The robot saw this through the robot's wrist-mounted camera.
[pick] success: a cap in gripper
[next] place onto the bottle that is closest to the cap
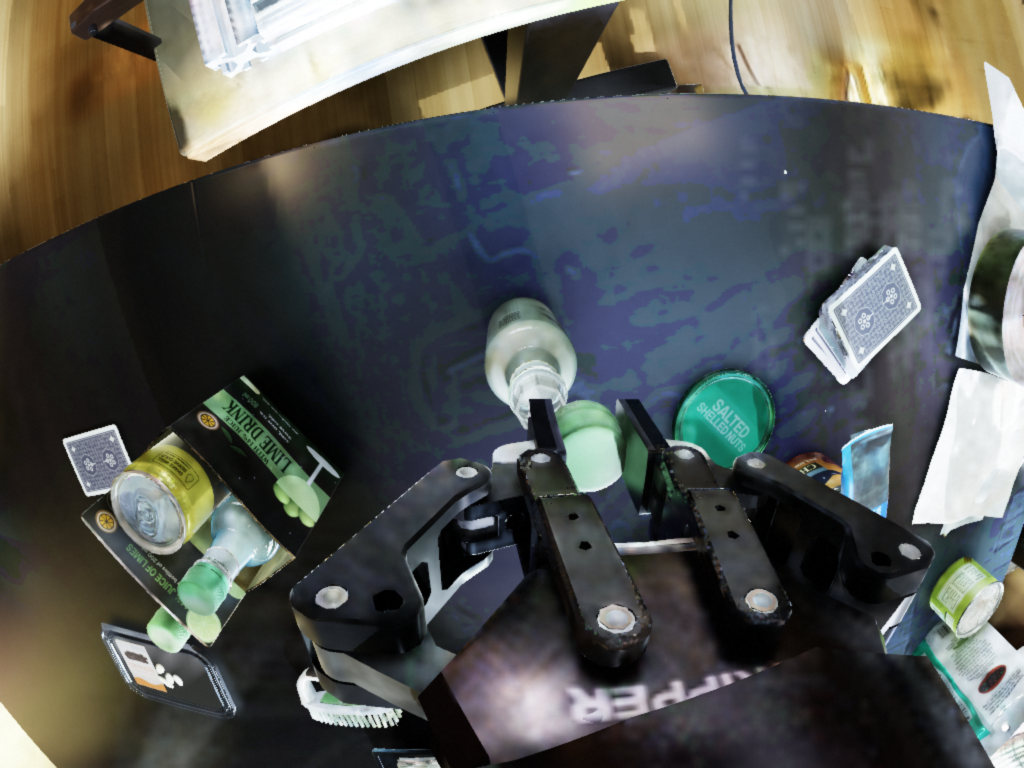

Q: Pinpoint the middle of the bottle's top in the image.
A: (541, 409)
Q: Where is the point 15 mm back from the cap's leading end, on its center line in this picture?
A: (588, 454)
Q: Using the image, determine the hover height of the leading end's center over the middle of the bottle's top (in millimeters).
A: 30.1 mm
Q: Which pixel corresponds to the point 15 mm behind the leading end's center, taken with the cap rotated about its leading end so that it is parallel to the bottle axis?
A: (588, 451)
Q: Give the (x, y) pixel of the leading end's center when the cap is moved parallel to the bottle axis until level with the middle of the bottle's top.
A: (570, 404)
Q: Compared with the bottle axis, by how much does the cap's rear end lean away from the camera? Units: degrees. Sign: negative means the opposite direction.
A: 4.6
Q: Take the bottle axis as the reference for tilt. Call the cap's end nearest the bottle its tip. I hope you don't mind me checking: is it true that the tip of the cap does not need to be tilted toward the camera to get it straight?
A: Yes
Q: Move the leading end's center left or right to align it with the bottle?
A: Left
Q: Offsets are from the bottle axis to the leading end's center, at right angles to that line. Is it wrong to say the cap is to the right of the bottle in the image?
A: No
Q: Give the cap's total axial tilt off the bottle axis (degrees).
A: 4.6°
